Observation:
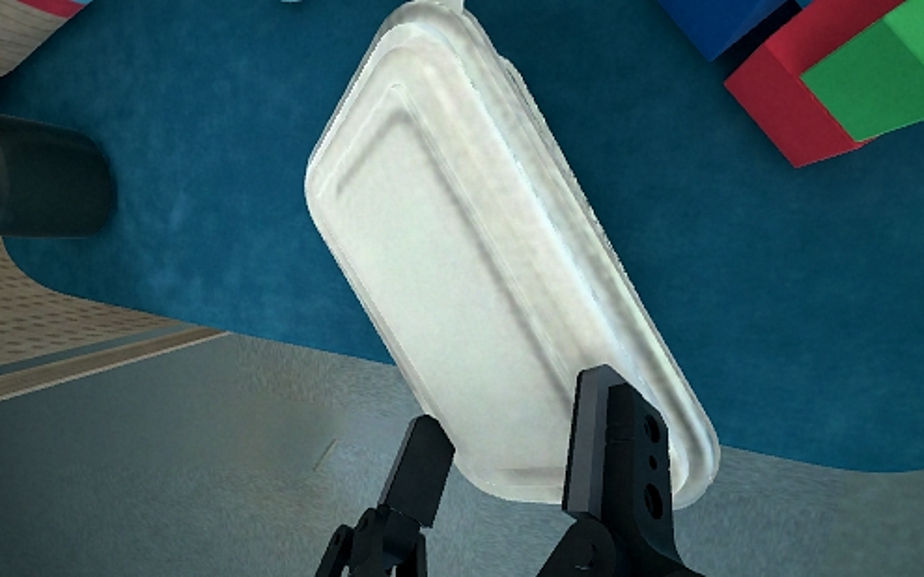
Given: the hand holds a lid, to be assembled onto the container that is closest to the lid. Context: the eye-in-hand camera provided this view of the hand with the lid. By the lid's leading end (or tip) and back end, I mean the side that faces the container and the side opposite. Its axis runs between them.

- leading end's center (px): [468, 297]
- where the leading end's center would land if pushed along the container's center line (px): [482, 289]
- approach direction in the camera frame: [0.29, -0.14, 0.95]

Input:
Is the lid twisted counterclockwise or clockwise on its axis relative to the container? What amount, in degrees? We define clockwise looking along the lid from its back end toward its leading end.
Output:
0°

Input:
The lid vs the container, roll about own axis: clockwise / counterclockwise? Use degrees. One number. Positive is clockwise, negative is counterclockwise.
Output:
0
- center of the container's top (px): [483, 269]

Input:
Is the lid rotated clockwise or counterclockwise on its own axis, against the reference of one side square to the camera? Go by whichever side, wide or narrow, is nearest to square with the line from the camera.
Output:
clockwise

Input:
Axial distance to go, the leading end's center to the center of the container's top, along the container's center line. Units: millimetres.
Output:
Hard to tell from nearly end-on: probably 21 to 41 mm. A look from the side would help.

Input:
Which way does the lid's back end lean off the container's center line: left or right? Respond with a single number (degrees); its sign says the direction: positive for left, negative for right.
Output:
+22

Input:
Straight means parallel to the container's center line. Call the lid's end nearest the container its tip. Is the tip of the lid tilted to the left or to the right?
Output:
The tip is tilted to the right.

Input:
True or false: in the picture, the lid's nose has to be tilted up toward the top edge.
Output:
False

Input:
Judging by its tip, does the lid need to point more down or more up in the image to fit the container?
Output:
down
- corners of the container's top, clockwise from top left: [314, 169], [496, 29], [690, 392], [472, 468]
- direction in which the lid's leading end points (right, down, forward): [0.62, -0.36, 0.70]

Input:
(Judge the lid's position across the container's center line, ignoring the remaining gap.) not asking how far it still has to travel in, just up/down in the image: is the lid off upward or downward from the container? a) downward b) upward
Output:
a

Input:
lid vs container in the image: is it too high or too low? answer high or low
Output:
low
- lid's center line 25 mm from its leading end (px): [429, 320]
